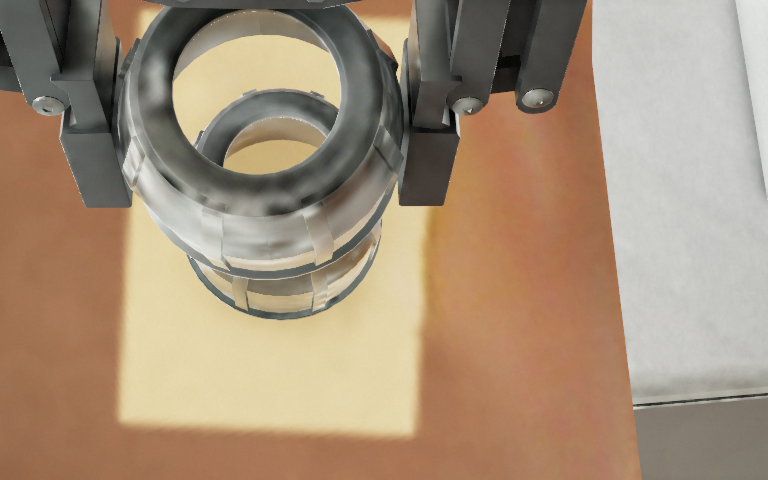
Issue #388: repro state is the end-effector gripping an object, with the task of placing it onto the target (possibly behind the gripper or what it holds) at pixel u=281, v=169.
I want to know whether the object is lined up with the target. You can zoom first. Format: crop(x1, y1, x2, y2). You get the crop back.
crop(50, 0, 460, 410)
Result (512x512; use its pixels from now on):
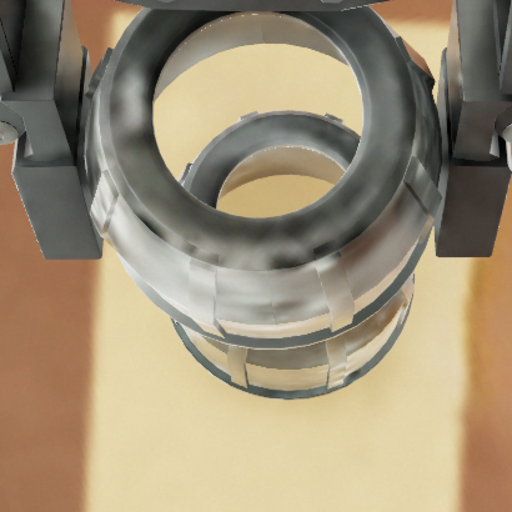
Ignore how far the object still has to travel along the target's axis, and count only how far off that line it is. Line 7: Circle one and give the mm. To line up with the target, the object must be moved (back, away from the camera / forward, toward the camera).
Back, away from the camera, 2.3 mm
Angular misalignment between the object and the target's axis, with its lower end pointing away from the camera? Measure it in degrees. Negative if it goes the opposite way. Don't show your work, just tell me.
7
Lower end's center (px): (271, 183)
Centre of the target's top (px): (289, 212)
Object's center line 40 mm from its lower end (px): (260, 122)
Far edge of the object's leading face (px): (267, 19)
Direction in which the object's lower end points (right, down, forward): [-0.07, 0.09, 0.99]
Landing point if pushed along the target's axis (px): (273, 226)
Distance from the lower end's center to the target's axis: 0.0034 m
